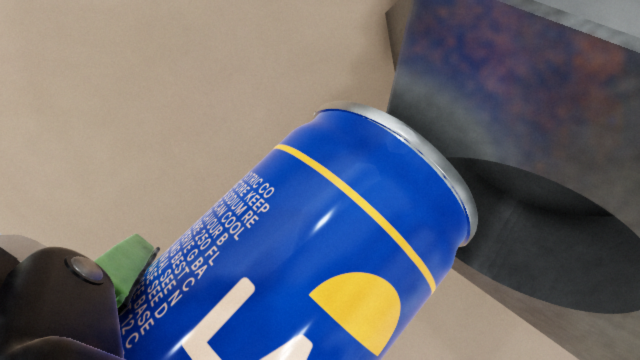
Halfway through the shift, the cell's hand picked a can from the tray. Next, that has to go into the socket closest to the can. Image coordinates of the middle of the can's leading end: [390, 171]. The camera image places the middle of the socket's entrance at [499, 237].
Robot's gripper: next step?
Tilt the can's rear end 3.7° to the right and 5.2° toward the viewer, pivoting on its leading end. Move the can 31.6 mm to the right and 3.6 mm away from the viewer. Then guide it straight in.
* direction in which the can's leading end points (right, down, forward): [0.68, -0.71, 0.21]
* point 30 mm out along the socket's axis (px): [438, 340]
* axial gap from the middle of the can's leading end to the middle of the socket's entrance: 2.3 mm
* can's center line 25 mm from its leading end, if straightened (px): [334, 239]
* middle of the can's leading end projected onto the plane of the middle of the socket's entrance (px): [394, 165]
